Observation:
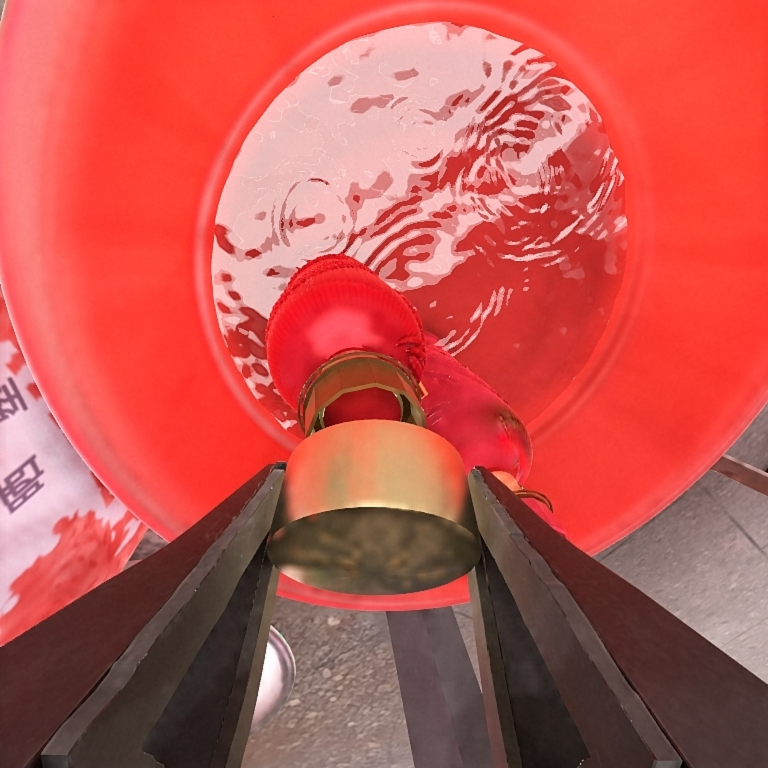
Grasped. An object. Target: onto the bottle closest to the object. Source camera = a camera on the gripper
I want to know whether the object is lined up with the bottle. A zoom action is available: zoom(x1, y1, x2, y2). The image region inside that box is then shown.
zoom(190, 360, 570, 740)
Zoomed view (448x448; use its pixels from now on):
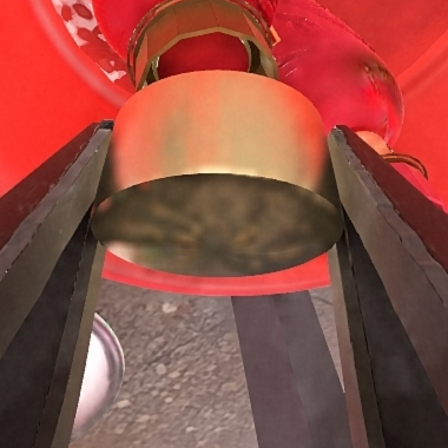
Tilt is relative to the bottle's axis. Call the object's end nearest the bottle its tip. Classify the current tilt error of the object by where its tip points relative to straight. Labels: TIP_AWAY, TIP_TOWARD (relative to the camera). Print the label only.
TIP_TOWARD
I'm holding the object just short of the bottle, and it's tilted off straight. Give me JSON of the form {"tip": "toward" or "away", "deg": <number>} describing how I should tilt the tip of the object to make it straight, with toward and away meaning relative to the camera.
{"tip": "away", "deg": 14.8}
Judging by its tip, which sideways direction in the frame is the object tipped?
Right
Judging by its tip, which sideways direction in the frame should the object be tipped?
Left
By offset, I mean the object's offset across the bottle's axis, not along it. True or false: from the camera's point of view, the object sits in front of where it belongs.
True
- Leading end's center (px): [219, 137]
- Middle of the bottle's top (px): [210, 92]
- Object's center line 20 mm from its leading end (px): [217, 225]
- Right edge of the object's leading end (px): [323, 129]
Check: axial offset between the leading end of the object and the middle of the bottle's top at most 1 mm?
No
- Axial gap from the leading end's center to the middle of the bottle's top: 25.4 mm
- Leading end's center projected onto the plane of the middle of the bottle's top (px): [205, 77]
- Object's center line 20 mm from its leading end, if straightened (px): [236, 207]
